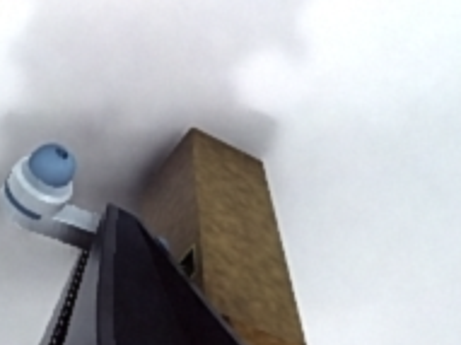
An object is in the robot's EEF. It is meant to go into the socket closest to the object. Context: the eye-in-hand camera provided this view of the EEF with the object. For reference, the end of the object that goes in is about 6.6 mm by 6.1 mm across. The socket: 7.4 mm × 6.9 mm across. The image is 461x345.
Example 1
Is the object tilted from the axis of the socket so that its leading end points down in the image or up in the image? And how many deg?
up, 1°

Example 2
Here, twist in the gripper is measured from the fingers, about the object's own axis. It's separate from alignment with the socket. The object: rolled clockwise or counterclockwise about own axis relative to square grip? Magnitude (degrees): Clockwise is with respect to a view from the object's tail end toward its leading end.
Can't tell exactly from this view: probably between 15° clockwise and 23° counterclockwise. I'd look again from closer, or from another side.

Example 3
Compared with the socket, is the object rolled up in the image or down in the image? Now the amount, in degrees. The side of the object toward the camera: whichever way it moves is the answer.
Unclear from this view: somewhere between 12° up and 26° down. A closer look or another angle would help.
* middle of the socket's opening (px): (186, 267)
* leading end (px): (162, 258)
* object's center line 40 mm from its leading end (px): (8, 196)
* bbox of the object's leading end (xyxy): [154, 240, 170, 277]
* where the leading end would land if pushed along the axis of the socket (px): (189, 270)
